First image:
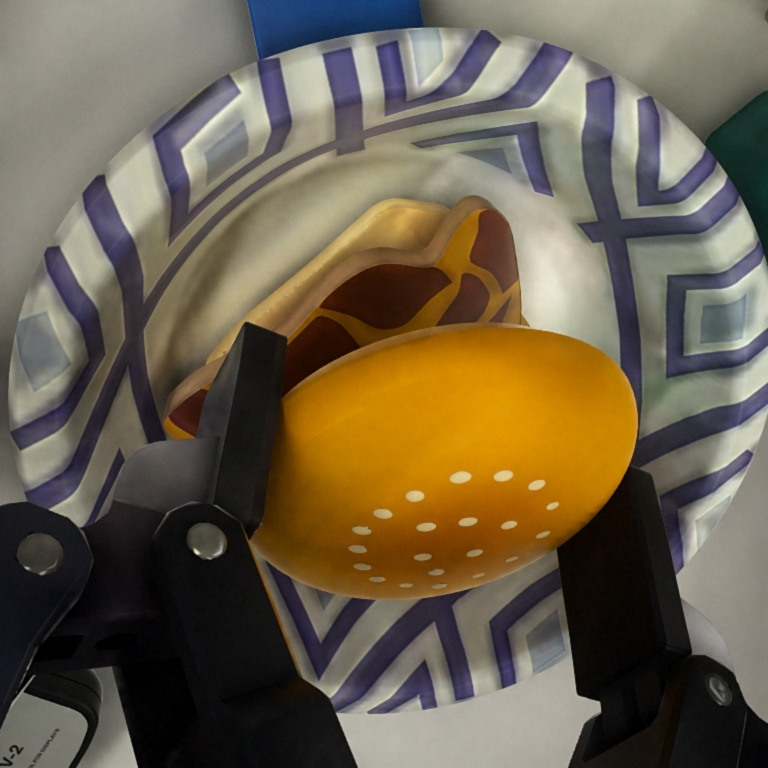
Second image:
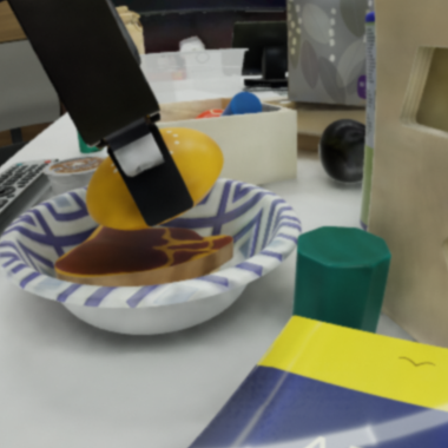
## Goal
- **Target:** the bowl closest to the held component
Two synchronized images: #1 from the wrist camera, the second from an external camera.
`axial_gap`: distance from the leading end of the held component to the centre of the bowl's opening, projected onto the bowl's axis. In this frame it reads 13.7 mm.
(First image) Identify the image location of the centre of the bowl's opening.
x=416, y=442

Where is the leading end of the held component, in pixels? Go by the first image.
x=429, y=443

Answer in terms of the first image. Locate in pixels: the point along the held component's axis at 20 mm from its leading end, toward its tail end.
x=456, y=541

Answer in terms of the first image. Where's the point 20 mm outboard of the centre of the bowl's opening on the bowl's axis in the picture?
x=436, y=501

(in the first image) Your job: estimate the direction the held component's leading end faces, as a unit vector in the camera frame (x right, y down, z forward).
[-0.19, -0.76, 0.62]

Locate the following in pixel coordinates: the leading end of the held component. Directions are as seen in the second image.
x=157, y=186

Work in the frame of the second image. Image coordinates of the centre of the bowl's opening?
x=146, y=216

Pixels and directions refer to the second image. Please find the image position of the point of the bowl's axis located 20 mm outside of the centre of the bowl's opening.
x=142, y=178

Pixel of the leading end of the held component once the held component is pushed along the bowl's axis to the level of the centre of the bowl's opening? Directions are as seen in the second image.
x=159, y=212

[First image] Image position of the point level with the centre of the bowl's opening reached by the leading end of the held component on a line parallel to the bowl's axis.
x=415, y=407

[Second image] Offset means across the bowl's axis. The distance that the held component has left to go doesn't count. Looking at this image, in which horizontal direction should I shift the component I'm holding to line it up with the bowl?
To the left.

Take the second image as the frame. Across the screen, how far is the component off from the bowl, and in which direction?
6.8 mm to the right

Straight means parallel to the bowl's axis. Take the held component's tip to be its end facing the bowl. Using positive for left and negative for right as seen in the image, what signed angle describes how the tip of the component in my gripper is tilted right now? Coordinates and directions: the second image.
-18°

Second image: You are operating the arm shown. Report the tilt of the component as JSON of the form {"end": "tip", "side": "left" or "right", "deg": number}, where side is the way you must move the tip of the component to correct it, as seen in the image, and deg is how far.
{"end": "tip", "side": "left", "deg": 18}

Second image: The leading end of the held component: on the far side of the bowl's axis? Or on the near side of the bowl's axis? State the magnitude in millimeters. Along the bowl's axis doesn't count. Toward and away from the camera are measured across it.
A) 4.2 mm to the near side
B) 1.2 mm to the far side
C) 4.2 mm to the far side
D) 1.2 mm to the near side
C

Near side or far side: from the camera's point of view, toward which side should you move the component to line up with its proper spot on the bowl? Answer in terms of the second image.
Near side

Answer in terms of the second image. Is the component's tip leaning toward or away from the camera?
It's leaning away from the camera.
